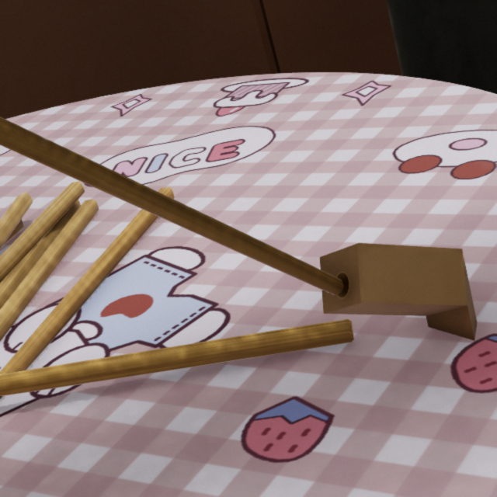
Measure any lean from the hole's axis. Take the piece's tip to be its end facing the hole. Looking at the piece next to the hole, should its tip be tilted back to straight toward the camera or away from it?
Its tip should be tilted back toward the camera.
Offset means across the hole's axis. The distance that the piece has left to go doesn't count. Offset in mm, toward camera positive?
1.6 mm
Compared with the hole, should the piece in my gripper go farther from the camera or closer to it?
It should go farther from the camera.
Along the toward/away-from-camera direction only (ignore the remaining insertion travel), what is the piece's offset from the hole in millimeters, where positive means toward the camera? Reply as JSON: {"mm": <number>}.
{"mm": 1.6}
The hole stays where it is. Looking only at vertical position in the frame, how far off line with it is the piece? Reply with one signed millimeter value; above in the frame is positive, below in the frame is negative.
-1.0 mm
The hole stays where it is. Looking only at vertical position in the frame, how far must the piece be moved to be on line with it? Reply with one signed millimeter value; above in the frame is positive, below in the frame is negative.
+1.0 mm
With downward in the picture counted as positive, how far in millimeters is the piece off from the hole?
+1.0 mm
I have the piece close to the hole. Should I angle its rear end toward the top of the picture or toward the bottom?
Bottom
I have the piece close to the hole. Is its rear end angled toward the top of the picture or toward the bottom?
Top
